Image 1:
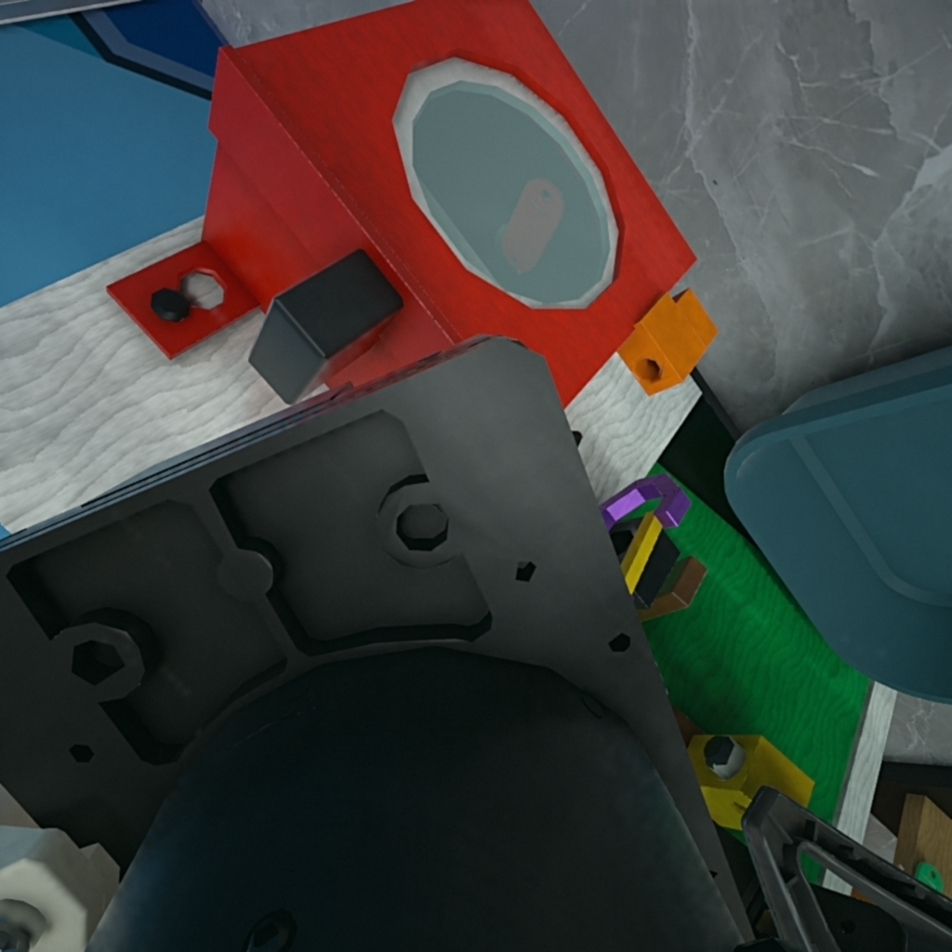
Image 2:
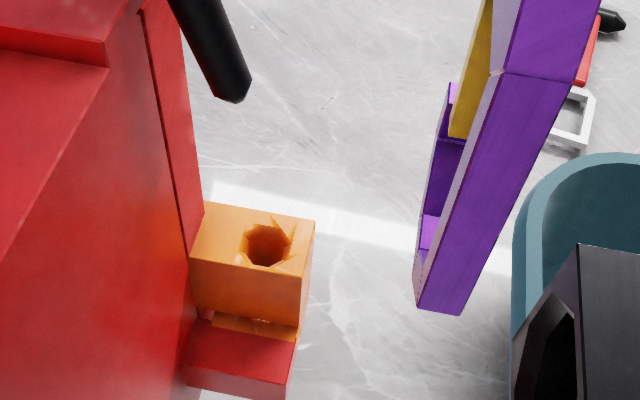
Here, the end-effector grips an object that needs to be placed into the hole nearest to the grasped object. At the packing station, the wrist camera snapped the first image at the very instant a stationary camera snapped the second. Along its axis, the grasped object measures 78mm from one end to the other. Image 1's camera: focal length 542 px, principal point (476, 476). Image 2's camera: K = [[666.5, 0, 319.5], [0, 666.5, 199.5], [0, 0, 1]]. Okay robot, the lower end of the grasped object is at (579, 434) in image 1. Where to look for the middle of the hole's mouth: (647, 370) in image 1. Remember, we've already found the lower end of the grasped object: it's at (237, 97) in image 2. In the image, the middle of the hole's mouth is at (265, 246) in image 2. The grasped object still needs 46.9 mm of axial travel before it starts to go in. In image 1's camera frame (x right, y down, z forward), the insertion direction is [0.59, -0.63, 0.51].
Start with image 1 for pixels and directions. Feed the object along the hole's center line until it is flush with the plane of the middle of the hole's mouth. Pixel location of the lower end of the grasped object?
(640, 361)
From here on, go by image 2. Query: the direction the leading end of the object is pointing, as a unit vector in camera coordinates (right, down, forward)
[0.18, 0.50, 0.85]
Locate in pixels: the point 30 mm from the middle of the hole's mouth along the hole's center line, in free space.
(263, 163)
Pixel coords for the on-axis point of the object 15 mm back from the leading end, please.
(209, 35)
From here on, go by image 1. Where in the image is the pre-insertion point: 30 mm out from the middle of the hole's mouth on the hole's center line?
(610, 415)
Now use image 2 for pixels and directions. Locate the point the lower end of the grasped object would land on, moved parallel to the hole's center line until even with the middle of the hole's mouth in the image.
(246, 244)
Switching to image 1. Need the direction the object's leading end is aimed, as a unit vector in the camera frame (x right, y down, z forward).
[0.77, -0.48, 0.42]
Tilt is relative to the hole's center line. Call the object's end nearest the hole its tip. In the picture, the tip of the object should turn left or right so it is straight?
left
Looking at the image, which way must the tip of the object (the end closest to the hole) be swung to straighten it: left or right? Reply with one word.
left
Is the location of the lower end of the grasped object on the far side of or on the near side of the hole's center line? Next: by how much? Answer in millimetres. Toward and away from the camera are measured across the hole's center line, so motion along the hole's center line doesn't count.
Near side, 1 mm
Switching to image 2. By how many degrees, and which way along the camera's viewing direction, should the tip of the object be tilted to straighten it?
5° toward the camera
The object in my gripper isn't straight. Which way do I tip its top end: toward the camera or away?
Away from the camera.
